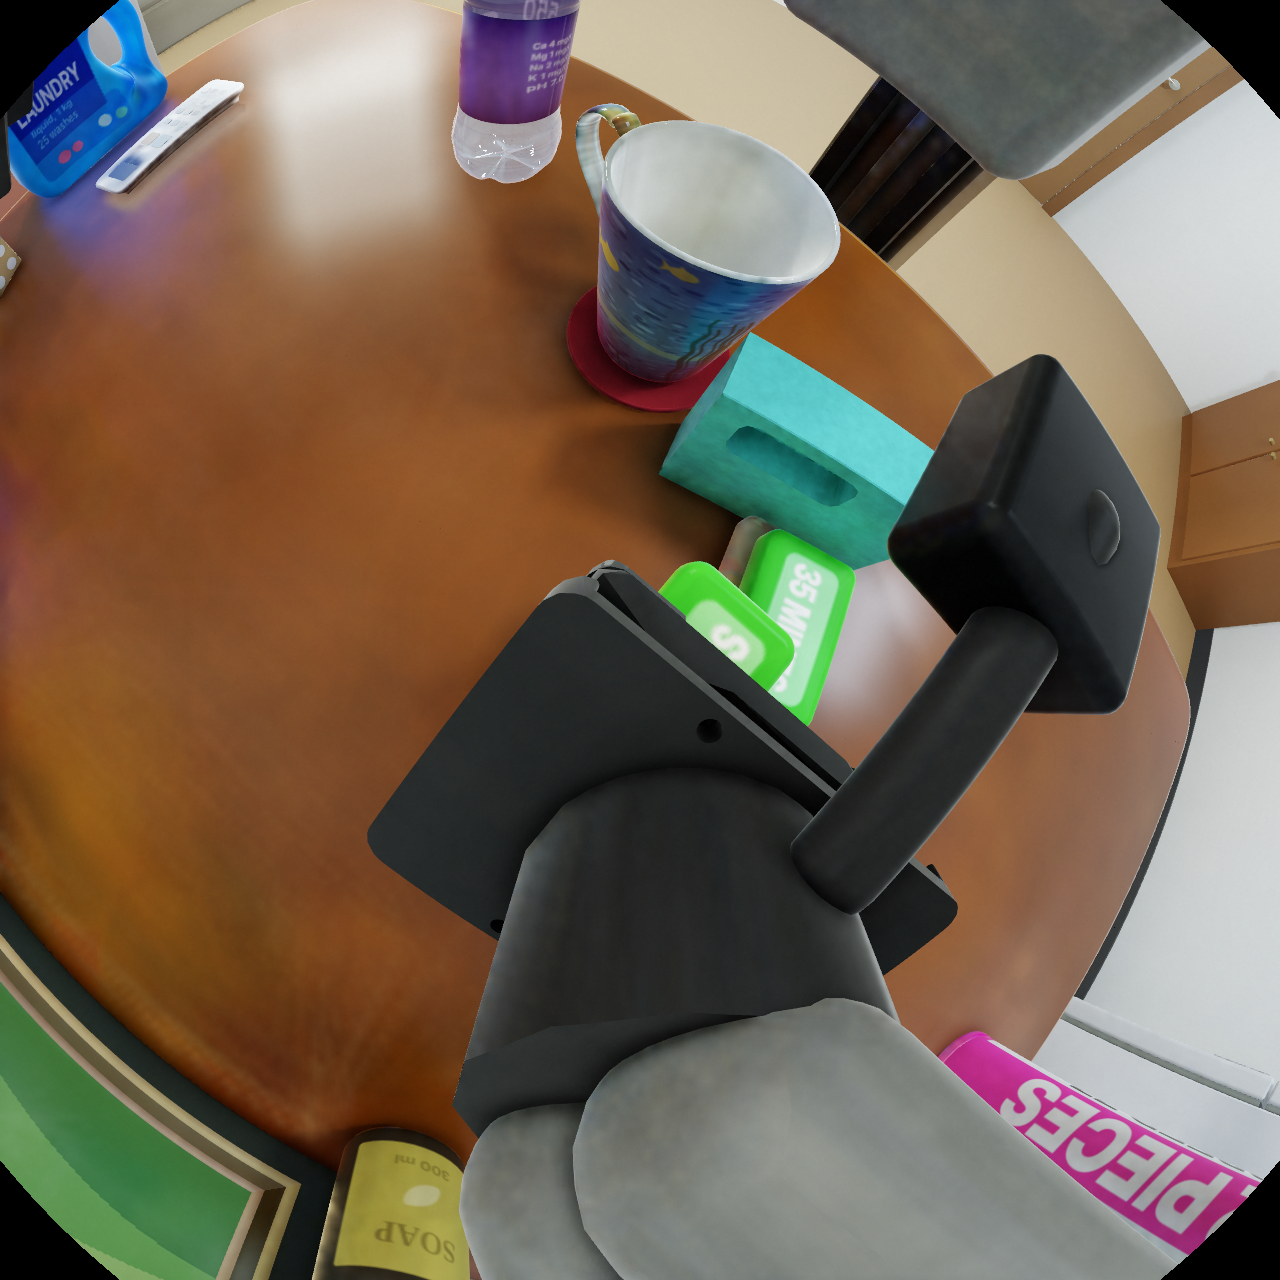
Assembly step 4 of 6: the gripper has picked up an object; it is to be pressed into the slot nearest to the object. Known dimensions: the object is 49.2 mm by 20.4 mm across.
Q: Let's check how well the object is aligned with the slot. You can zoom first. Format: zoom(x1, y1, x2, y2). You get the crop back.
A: zoom(560, 290, 1000, 730)
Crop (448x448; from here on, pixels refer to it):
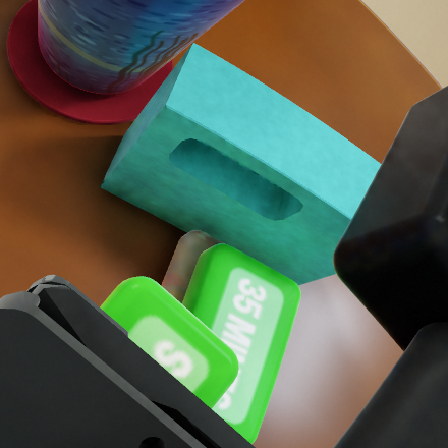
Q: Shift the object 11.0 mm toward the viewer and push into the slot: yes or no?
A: No. That move goes the wrong way. Swing the object's rear end 18° to the right and 7° toward the viewer, pivoting on its leading end. Twist it 2° clockwise, as seen from its rear end. Move the object 11.0 mm away from the viewer. Then slide it straight in.
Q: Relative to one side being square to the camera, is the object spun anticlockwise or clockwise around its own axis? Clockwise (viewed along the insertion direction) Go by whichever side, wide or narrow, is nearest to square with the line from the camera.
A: clockwise
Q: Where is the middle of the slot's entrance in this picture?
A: [236, 181]
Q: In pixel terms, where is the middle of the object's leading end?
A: [190, 315]
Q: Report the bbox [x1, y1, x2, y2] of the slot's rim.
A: [163, 133, 309, 223]
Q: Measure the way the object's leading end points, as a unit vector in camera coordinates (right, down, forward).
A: [0.64, -0.77, -0.01]
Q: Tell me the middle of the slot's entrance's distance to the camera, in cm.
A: 22.8 cm
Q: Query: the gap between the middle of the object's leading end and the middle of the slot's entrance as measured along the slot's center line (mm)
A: 60.7 mm
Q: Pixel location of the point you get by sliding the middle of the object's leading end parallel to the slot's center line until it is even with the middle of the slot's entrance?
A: [243, 168]
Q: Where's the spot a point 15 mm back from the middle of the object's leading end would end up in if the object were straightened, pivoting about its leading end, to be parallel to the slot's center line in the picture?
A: [175, 356]
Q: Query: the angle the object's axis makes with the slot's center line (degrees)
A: 19°
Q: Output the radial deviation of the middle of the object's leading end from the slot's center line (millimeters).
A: 11.0 mm
